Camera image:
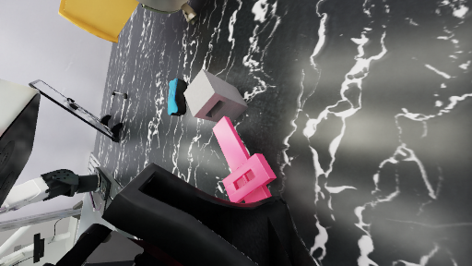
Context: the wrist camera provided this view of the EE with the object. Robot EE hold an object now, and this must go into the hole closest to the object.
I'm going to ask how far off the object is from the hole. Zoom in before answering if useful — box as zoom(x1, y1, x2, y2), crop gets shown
zoom(160, 80, 280, 200)
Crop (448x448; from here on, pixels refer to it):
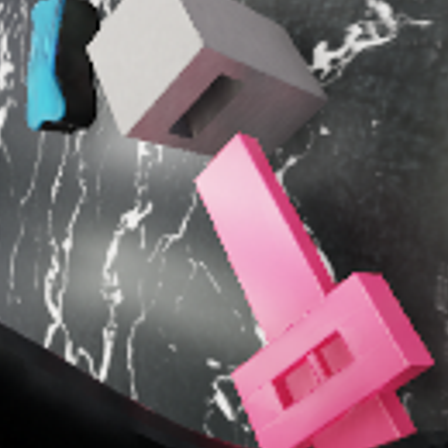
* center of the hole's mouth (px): (206, 108)
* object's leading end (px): (224, 159)
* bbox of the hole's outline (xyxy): [165, 72, 247, 139]
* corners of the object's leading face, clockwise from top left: (237, 131), (255, 137), (211, 184), (193, 180)
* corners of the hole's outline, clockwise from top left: (220, 72), (247, 83), (193, 139), (165, 132)
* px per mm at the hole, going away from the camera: 1.8
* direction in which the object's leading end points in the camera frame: [-0.41, -0.76, 0.50]
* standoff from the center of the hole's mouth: 15 mm
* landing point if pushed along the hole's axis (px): (207, 125)
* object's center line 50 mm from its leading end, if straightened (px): (286, 285)
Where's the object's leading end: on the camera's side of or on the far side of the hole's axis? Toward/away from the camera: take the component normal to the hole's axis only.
far side
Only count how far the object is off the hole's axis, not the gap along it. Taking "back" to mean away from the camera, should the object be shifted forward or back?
forward
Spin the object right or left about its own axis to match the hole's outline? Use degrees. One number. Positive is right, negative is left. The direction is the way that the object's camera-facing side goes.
1
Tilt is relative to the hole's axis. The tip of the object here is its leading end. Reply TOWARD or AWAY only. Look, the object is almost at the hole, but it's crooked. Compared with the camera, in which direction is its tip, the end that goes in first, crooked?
AWAY
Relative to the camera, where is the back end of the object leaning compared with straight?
Toward the camera
